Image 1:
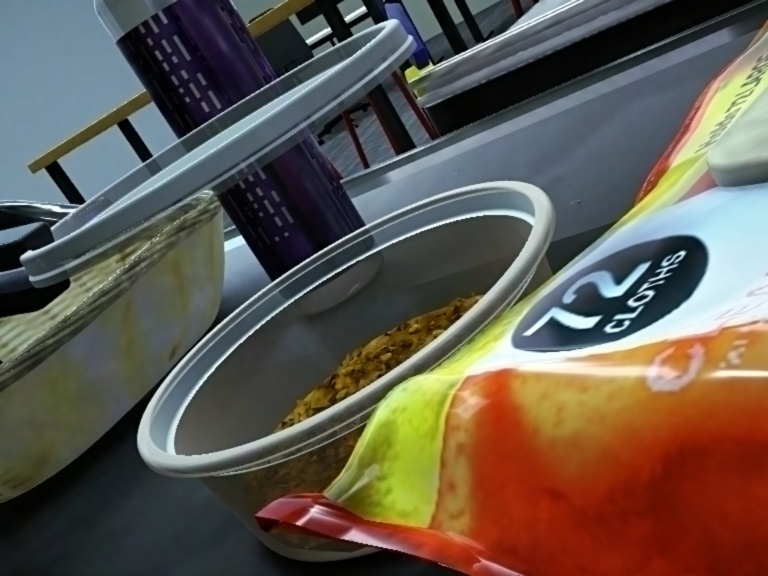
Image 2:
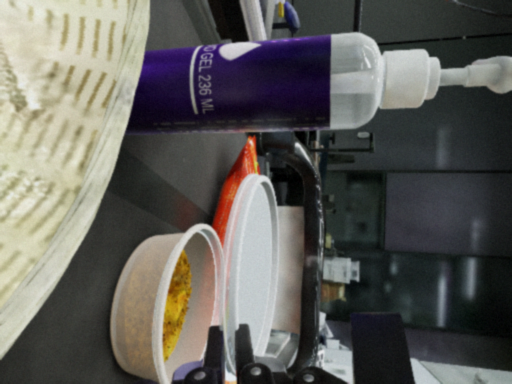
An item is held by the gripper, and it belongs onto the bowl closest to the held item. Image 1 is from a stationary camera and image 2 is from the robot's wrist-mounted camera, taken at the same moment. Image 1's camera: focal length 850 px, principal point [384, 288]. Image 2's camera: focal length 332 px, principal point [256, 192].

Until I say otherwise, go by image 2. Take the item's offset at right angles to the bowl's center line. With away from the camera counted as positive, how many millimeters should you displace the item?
26.6 mm

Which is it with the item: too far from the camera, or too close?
Too close to the camera, 26.6 mm.

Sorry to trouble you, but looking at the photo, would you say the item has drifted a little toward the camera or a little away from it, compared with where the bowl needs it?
toward

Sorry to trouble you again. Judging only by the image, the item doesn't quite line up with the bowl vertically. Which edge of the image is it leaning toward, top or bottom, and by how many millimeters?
Top, 26.9 mm
